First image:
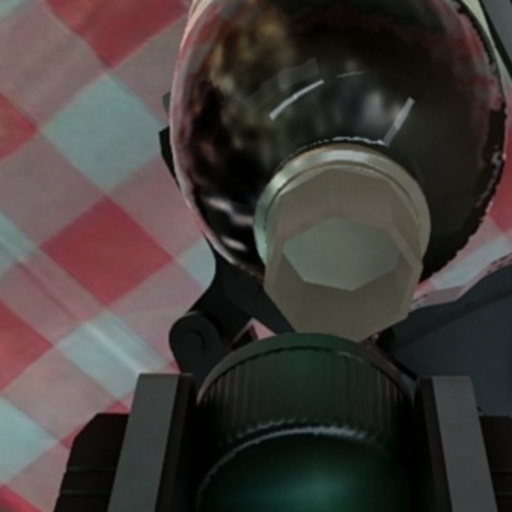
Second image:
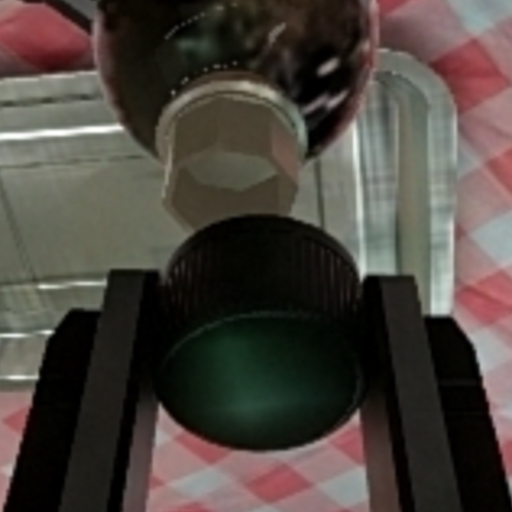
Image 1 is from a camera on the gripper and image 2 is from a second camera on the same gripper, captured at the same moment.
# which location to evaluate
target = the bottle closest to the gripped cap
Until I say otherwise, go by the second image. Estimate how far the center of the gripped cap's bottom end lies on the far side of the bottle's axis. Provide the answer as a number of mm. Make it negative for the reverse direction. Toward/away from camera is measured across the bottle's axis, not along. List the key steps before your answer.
The second image: leading end at (261, 290), bottle at (230, 197)
The first image: leading end at (305, 416), bottle at (343, 278)
Let g be the gap along the axis, d the offset away from the second image's camera, and s the offset to the right in the second image
s ≈ 5.3 mm
In the second image it looks 13.4 mm out along the axis: 0.68 g + 0.73 d - 0.02 s = 13.4
In the first image it looks 18.9 mm out along the axis: 0.53 g - 0.85 d - 0.03 s = 18.9
Solving: g = 26.3 mm, d = -6.0 mm
Answer: -6.0

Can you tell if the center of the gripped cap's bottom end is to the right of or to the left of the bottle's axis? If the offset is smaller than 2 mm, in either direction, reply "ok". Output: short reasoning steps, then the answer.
Leading end at (261, 290), bottle at (230, 197)
Gap along the axis ≈ 26.5 mm
Pushed straight on, it lands at (260, 171)
Its miss has a component of 30.2 px right
Scale that way ≈ 5.72 px/mm
Offset = 30.2 / 5.72 = 5.3 mm
Answer: Right

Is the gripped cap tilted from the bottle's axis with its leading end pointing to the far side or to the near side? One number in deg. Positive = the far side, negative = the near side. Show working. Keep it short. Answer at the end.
If it were straight, the gripped cap would be seen about 48° from end-on
It's seen about 45° from end-on
Its back end leans 48 - 45 = 3° to the near side, so its leading end points to the far side
Answer: 3

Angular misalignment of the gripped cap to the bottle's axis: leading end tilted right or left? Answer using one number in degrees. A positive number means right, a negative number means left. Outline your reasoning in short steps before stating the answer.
Leading end at (261, 290)
10 mm back along its center line: (261, 343)
If it were straight, that would be at (262, 345)
The difference has a component of 0.9 px left
At about 7.19 px/mm, that's 0.9 / 7.19 = 0.1 mm
Its back end leans asin(0.1 / 10) = 1° that way, so its leading end points right
Answer: 1
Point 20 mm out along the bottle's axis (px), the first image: (344, 354)
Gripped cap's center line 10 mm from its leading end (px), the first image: (304, 467)
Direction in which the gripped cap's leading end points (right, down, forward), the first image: [-0.06, -0.61, 0.79]
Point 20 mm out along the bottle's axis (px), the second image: (227, 284)
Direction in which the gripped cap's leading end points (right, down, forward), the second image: [0.00, -0.49, 0.87]
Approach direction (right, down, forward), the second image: [-0.01, -0.53, 0.85]
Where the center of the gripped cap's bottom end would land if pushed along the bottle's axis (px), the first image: (308, 310)

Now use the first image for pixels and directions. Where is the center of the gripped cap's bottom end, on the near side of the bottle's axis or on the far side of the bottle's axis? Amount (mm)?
6.0 mm to the far side
